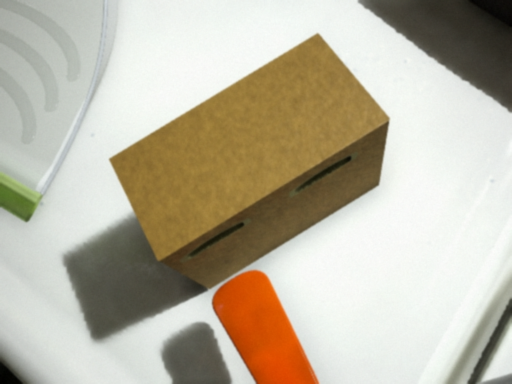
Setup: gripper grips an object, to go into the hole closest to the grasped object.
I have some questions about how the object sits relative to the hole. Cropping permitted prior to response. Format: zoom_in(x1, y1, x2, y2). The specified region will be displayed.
zoom_in(110, 134, 360, 384)
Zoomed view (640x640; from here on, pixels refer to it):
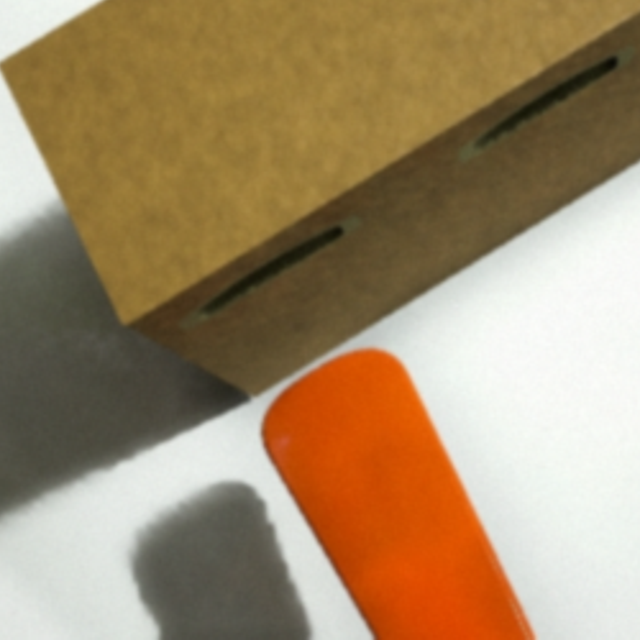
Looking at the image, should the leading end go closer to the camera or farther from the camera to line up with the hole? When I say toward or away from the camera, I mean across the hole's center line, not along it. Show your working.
Leading end at x=315, y=369, hole at x=268, y=271
Gap along the axis ≈ 12.5 mm
Pushed straight in, it lands at x=275, y=297
Its miss has a component of 25.4 px farther from the camera
Scale that way ≈ 2.41 px/mm
Offset = 25.4 / 2.41 = 10.5 mm
=> closer
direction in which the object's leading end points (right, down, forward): [-0.47, -0.79, 0.39]
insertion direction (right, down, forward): [-0.49, -0.78, 0.39]
